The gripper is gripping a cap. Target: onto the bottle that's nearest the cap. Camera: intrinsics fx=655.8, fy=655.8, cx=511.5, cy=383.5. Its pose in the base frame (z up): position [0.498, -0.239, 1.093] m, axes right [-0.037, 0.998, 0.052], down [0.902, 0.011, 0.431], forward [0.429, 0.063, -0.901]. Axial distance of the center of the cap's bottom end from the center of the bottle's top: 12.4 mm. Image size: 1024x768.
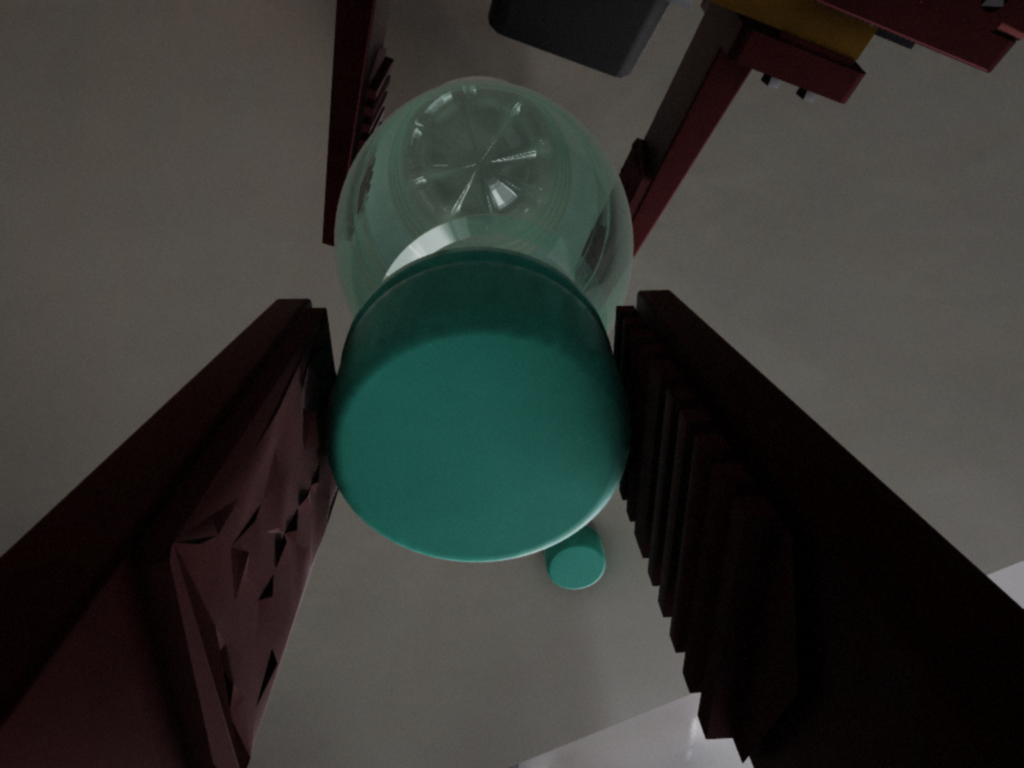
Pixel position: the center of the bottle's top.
(490, 335)

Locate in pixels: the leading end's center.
(478, 374)

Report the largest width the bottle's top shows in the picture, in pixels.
236

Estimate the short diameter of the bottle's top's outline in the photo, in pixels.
220

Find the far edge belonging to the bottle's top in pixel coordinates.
(494, 438)

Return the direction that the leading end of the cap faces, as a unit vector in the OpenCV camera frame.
[-0.06, -0.52, 0.86]

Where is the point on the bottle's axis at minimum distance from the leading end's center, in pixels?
(493, 371)

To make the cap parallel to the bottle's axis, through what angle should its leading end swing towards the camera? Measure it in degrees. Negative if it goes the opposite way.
-5

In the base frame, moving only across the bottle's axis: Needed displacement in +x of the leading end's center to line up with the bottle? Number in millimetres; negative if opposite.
-0.4

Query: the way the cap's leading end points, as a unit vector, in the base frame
[-0.10, -0.01, -1.00]

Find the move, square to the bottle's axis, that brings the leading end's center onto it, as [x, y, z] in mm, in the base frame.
[-0.4, 1.8, 0.0]

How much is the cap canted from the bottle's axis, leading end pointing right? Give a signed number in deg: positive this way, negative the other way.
0
